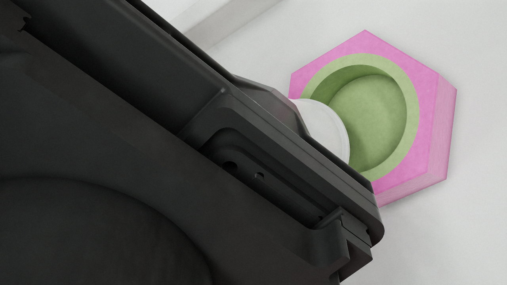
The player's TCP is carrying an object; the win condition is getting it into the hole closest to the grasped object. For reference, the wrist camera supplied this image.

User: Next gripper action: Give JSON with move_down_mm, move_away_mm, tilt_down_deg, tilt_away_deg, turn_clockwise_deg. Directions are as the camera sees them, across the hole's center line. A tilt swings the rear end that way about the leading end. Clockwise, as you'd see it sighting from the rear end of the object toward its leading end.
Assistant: {"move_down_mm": -20.9, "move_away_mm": -13.1, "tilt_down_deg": -4, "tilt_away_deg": 1, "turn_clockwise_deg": 0}

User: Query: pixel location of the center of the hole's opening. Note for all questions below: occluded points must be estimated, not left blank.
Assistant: (352, 118)

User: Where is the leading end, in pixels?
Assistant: (301, 152)

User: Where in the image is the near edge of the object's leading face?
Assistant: (347, 170)

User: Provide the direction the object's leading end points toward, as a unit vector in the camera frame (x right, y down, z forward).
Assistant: [0.57, 0.08, 0.82]

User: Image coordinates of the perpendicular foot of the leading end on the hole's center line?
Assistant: (344, 114)

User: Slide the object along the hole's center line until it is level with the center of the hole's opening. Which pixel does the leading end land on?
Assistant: (310, 154)

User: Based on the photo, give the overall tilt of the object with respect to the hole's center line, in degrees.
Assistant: 4.0 degrees
